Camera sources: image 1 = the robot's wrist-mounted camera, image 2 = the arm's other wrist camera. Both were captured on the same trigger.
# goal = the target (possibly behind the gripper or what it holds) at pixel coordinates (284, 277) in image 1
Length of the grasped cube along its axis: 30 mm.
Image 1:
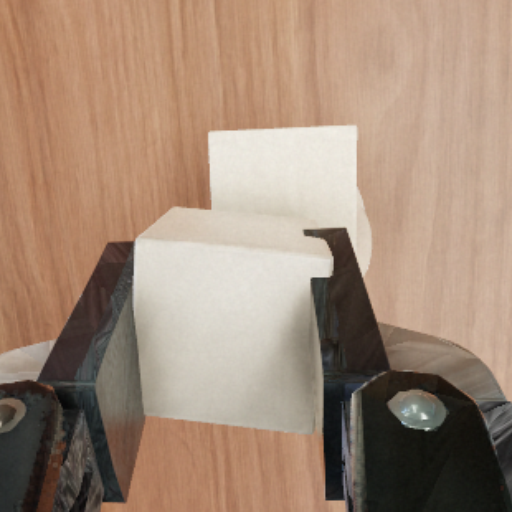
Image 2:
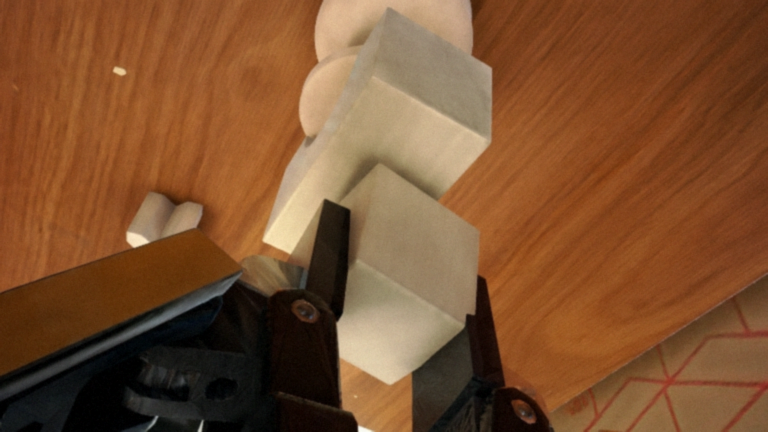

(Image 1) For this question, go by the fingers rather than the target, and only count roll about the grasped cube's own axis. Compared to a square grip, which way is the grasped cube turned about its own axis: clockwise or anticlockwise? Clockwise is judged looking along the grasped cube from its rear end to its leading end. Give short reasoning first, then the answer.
Across its leading end, its midline runs from (168, 274) to (311, 288)
Square in the fingers, that would run from (168, 284) to (311, 278)
So it's rolled about 8° clockwise
Final answer: Clockwise
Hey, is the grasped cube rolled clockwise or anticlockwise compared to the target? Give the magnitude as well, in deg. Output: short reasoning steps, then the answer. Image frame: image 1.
Across its leading end, its midline runs from (168, 274) to (311, 288)
Matched to the target, that would run from (168, 282) to (311, 280)
So it's rolled about 7° clockwise
Final answer: Clockwise, 7°
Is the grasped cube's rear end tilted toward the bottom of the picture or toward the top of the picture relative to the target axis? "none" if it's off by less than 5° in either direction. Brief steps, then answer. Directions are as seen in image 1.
Leading end at (238, 281)
20 mm back along its center line: (232, 315)
If it were straight, that would be at (228, 313)
The difference has a component of 2.4 px toward the bottom of the picture
At about 5.82 px/mm, that's 2.4 / 5.82 = 0.4 mm
Its rear end leans asin(0.4 / 20) = 1° that way, so its leading end points toward the top of the picture
Final answer: none
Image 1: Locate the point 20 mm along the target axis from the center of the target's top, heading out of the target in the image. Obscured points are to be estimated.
(283, 307)
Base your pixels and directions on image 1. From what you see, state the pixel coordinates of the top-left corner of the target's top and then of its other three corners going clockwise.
(206, 131), (358, 123), (356, 414), (219, 410)
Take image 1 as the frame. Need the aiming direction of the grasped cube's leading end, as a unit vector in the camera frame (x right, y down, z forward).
[0.11, -0.22, 0.97]
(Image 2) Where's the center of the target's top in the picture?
(364, 197)
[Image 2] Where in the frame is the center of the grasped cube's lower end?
(394, 228)
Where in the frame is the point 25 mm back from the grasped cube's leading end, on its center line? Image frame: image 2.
(376, 312)
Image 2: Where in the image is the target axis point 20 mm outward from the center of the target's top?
(349, 261)
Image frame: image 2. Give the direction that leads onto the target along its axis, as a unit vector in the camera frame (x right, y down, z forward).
[0.14, -0.70, 0.70]
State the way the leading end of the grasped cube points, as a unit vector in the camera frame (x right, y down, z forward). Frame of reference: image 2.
[0.16, -0.67, 0.72]
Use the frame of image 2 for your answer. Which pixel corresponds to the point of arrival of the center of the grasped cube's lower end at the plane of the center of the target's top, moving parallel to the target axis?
(396, 215)
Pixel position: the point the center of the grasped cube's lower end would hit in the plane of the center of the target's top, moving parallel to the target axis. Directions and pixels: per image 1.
(240, 276)
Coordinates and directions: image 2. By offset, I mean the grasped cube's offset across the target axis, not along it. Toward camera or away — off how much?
3.6 mm away from the camera.
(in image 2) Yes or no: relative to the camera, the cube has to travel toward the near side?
Yes
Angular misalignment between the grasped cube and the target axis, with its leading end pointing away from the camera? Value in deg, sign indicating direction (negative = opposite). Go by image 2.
2
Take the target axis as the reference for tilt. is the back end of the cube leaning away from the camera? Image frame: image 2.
no
